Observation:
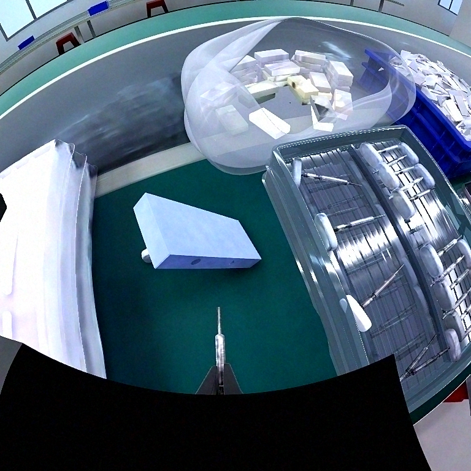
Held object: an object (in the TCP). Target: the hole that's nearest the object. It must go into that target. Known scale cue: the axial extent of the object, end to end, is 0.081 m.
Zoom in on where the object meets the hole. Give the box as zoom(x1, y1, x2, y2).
zoom(140, 220, 260, 340)
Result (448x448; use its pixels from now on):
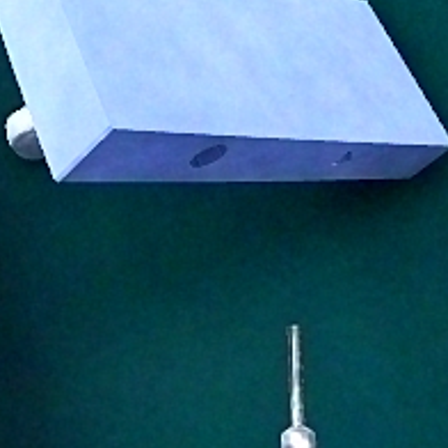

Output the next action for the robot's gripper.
Swing the object's back end 25° right, pivoting on its leading end. Then push it straight in.
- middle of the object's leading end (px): [293, 324]
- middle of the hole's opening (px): [208, 156]
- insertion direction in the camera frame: [-0.47, -0.80, 0.38]
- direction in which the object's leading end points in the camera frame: [-0.06, -0.89, 0.46]
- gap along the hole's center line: 34.8 mm
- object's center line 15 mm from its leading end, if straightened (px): [333, 400]
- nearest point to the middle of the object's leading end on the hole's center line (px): [292, 324]
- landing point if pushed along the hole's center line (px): [210, 155]
